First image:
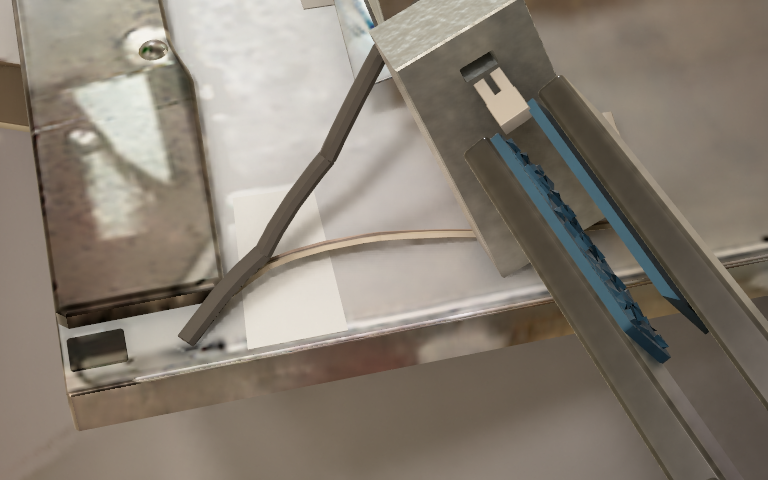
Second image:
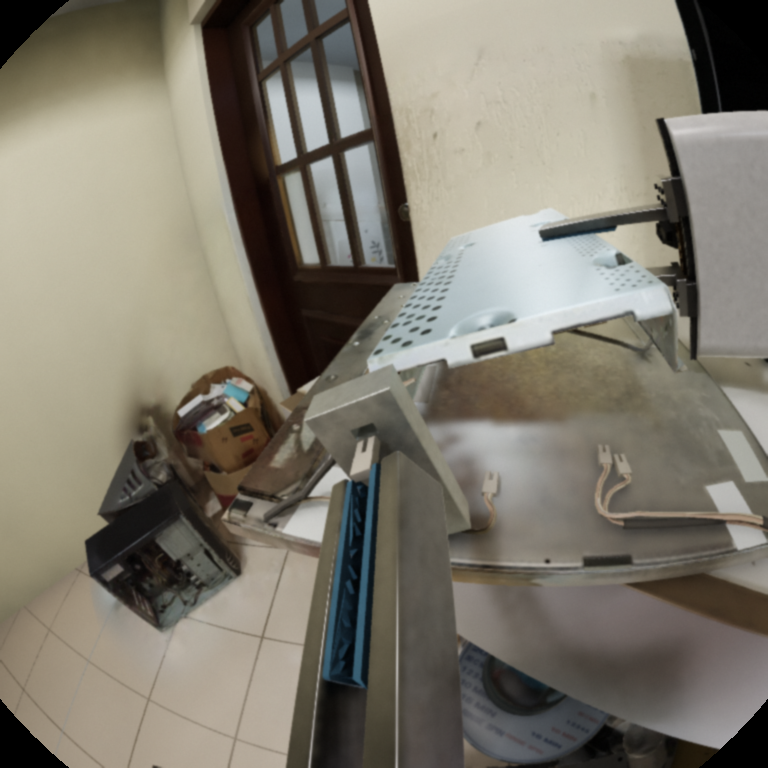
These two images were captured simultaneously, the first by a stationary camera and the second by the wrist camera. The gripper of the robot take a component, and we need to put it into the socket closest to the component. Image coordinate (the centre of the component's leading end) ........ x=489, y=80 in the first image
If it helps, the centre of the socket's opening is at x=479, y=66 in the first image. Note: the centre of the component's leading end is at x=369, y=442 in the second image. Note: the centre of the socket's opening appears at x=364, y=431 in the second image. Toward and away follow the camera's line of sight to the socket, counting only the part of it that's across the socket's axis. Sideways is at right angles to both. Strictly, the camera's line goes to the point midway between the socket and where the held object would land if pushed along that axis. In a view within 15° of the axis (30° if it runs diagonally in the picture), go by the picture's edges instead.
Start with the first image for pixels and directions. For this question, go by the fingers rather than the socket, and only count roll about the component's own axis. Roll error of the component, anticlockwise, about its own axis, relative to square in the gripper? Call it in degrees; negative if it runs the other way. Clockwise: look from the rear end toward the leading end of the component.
-8.2

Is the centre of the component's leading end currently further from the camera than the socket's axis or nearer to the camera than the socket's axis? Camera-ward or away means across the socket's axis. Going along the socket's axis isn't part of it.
further

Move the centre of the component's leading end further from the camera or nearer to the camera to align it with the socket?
nearer

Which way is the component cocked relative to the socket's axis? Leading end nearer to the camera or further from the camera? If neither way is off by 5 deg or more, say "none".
none
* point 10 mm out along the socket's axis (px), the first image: x=501, y=97
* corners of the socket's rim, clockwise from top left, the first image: x=459, y=69, x=492, y=49, x=499, y=62, x=465, y=83
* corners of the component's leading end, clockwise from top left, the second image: x=357, y=442, x=374, y=434, x=381, y=442, x=363, y=449
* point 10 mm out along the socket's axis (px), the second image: x=360, y=456
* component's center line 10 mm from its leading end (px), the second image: x=364, y=467
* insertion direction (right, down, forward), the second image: [0.07, -0.54, 0.84]
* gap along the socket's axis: 2.1 mm
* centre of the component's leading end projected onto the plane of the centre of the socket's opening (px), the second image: x=369, y=437
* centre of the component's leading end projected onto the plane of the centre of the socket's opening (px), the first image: x=484, y=73

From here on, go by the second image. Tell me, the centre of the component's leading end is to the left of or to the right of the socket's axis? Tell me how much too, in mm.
1.7 mm right

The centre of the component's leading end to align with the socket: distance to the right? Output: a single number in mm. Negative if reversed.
-1.7
